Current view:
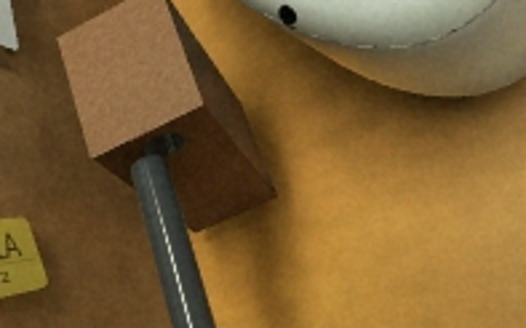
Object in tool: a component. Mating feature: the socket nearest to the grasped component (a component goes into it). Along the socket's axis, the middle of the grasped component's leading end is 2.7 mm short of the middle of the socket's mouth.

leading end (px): [147, 163]
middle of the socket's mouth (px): [165, 145]
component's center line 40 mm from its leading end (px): [183, 288]
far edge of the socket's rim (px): [168, 154]
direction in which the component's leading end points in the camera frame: [-0.26, -0.85, 0.46]
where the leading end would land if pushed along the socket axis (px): [145, 155]
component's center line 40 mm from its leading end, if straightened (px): [187, 290]
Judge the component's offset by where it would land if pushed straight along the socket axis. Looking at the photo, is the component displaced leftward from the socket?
Yes
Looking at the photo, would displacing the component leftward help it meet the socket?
No
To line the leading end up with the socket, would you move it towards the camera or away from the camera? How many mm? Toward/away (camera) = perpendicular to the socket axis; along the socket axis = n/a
towards, 2.1 mm
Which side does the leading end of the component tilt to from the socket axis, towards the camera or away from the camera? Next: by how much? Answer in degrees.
away, 4 degrees
